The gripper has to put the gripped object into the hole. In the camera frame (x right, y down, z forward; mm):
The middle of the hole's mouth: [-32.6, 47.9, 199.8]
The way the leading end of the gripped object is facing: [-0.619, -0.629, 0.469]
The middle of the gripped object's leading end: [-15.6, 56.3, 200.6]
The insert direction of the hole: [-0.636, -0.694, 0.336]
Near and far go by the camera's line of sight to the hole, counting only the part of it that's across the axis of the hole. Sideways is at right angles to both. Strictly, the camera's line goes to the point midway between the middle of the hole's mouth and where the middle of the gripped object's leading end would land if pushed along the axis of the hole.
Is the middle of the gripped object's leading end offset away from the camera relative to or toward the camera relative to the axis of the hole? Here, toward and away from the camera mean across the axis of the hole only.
Away

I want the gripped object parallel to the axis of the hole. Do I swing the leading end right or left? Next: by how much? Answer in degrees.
0°

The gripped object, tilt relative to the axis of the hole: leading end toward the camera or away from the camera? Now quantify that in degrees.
Away, 9°

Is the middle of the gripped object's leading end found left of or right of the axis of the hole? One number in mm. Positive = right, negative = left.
8.4
